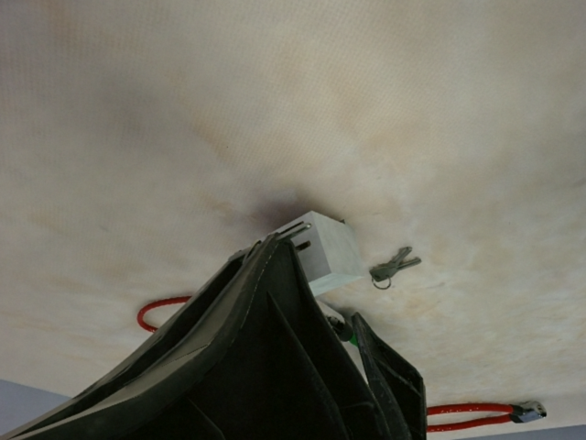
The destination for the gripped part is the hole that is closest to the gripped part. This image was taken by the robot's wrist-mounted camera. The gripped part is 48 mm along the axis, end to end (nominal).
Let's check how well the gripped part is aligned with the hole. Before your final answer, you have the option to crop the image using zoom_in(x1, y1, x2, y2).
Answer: zoom_in(230, 190, 370, 330)
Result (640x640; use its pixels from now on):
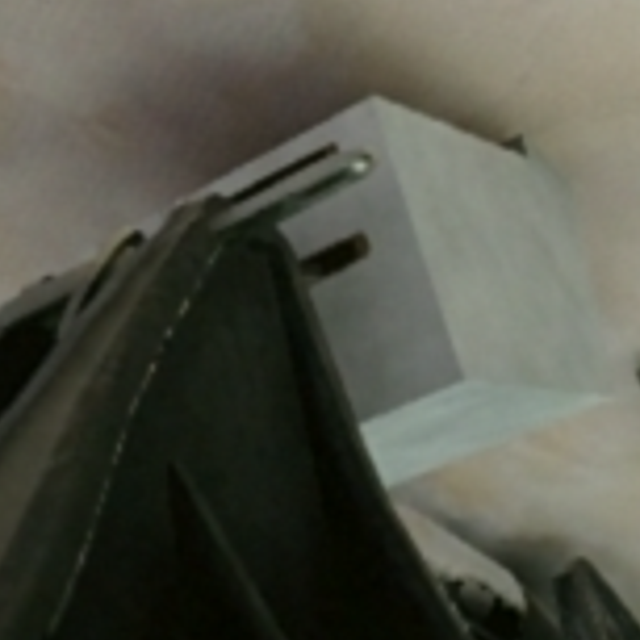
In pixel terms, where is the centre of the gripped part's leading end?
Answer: [310, 280]
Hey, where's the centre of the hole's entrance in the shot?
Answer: [294, 278]
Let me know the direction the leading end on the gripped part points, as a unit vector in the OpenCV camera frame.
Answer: [0.52, 0.09, 0.85]
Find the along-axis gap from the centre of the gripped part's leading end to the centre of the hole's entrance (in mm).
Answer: 1.0 mm
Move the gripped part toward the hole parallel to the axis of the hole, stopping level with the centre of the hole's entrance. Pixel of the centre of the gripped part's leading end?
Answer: [315, 281]
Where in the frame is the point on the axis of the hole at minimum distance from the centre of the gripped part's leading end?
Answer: [289, 277]
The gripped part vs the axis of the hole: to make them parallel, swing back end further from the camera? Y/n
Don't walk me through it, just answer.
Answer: Yes
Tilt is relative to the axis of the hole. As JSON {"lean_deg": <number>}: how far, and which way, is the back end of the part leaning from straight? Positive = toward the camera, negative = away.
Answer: {"lean_deg": 4}
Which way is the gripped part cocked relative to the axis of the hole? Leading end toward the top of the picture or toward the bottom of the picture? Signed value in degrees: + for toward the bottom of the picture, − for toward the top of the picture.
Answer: -5
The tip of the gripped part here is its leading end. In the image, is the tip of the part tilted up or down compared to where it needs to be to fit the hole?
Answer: up
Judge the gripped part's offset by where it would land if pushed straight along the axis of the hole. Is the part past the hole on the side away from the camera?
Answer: No
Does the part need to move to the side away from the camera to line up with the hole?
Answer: Yes
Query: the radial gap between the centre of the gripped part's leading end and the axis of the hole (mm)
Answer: 3.0 mm
